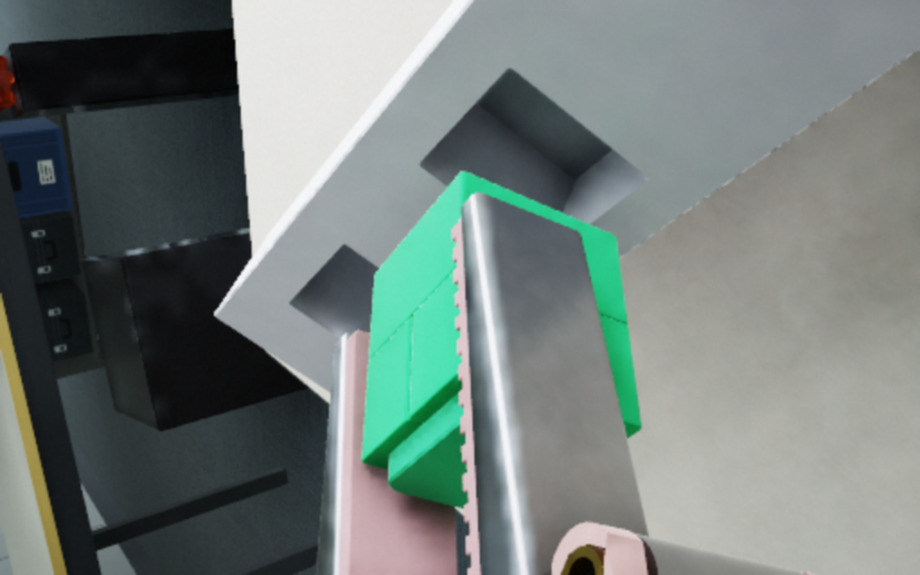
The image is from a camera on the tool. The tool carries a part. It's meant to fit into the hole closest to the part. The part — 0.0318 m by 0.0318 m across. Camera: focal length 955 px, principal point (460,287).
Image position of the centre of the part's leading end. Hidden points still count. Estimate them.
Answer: (492,256)

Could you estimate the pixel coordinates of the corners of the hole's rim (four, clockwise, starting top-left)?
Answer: (509,66), (649,178), (544,259), (417,164)

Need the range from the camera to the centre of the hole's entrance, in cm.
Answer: 18.5 cm

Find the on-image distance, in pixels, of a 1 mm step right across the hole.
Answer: 5.2

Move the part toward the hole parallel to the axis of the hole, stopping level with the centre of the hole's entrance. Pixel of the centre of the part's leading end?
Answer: (525,180)

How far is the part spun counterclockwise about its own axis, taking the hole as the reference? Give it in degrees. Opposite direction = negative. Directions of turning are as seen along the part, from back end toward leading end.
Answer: 2

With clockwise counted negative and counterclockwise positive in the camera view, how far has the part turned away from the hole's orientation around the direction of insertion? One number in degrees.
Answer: +2°

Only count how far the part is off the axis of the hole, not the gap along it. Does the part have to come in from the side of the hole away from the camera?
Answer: Yes

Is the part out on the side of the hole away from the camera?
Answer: Yes

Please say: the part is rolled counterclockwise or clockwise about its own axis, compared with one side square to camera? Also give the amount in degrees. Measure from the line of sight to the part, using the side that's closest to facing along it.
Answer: 33° clockwise
